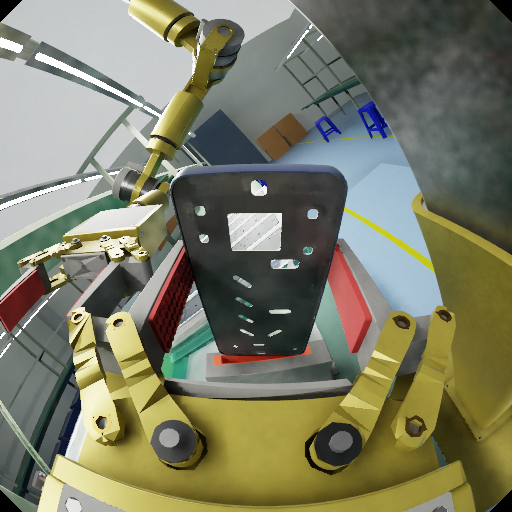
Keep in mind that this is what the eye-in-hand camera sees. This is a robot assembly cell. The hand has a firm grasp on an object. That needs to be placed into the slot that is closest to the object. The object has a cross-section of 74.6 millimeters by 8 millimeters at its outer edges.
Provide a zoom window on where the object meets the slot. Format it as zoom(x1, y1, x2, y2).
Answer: zoom(100, 130, 410, 440)
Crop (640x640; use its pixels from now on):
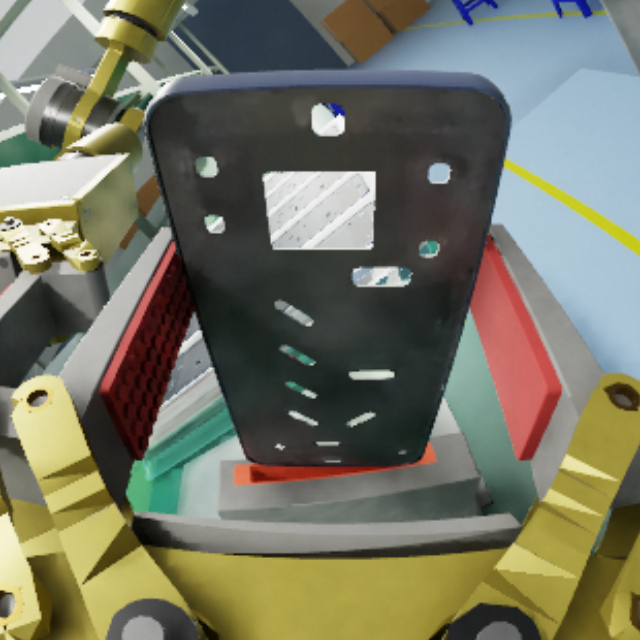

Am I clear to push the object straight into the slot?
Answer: Not yet. Tilt the object's back end 10° to the far side, pivoting on its leading end. Twist it 7° counterclockwise, as seen from its back end. Shift the object 2 mm to the far side. Then slide it straight in.

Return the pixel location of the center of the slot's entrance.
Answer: [335, 466]

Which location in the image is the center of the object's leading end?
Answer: [334, 459]

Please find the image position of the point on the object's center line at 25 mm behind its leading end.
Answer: [333, 433]

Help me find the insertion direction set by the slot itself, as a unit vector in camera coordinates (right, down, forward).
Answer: [0.05, 0.84, 0.54]

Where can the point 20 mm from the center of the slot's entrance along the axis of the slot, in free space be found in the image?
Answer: [333, 440]

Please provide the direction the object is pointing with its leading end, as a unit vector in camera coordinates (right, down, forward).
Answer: [0.03, 0.74, 0.67]

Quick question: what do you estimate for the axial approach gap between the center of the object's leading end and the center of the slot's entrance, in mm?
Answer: 9 mm

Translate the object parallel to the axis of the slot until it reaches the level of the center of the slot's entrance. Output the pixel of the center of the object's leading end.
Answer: [334, 470]
